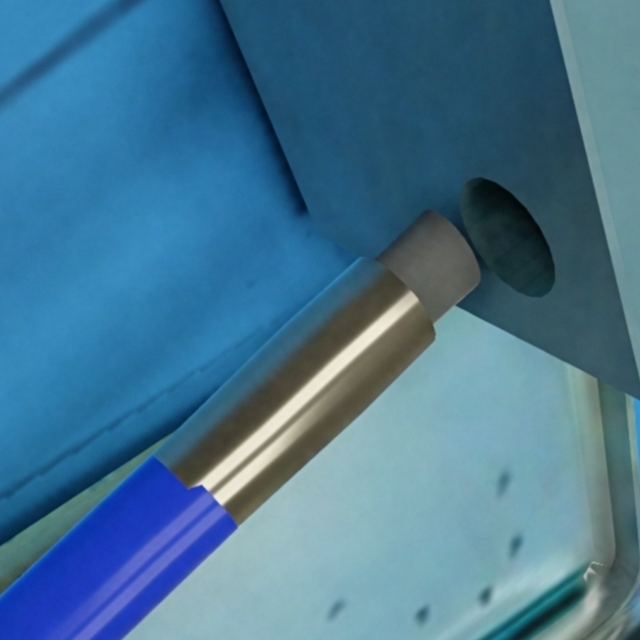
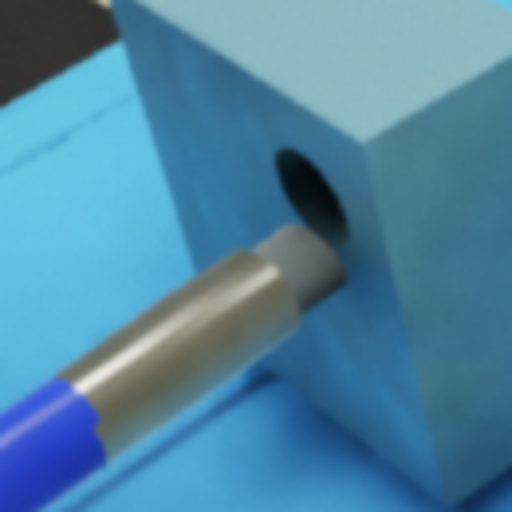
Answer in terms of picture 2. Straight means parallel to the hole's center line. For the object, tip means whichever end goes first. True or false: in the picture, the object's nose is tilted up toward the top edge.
True
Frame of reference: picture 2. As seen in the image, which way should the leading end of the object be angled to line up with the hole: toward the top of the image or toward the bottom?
bottom
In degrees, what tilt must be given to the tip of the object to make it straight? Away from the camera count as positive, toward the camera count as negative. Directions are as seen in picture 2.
-6°
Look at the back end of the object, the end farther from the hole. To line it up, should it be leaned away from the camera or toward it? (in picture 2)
Away
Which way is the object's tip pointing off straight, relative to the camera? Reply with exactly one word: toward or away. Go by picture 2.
away
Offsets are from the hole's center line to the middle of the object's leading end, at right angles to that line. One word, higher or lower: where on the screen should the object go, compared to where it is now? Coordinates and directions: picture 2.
higher
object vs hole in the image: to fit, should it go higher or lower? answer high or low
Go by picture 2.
high
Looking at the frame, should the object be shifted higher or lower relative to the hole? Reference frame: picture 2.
Higher
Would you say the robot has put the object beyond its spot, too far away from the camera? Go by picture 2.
Yes
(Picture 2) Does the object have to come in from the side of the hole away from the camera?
Yes
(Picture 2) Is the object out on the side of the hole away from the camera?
Yes
